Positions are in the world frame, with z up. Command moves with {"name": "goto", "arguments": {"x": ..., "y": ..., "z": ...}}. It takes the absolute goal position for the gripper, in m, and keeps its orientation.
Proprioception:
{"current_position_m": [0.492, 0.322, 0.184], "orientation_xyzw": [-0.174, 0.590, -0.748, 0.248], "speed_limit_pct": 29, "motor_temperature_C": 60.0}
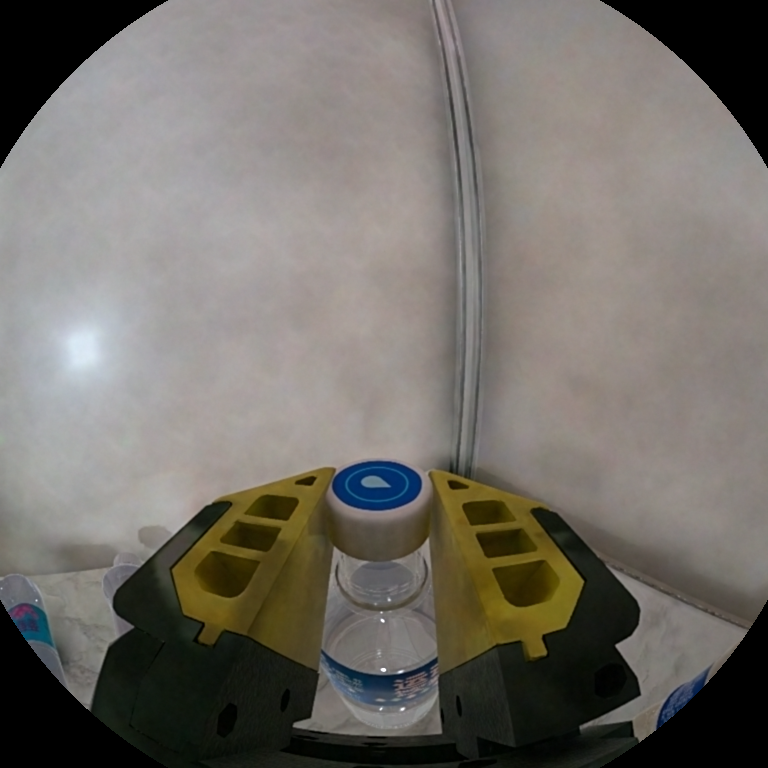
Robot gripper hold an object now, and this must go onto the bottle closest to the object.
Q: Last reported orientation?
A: [-0.174, 0.590, -0.748, 0.248]

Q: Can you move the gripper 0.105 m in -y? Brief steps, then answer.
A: Now at [0.492, 0.322, 0.184]
Move by [0.000, -0.105, 0.000]
x: 0.492 + 0.000 = 0.492
y: 0.322 - 0.105 = 0.217
z: 0.184 + 0.000 = 0.184
Answer: {"name": "goto", "arguments": {"x": 0.492, "y": 0.217, "z": 0.184}}

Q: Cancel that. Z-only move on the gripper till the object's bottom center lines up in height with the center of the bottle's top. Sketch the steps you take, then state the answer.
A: Now at [0.492, 0.322, 0.184]
Move by [0.000, 0.000, -0.006]
x: 0.492 + 0.000 = 0.492
y: 0.322 + 0.000 = 0.322
z: 0.184 - 0.006 = 0.178
Answer: {"name": "goto", "arguments": {"x": 0.492, "y": 0.322, "z": 0.178}}
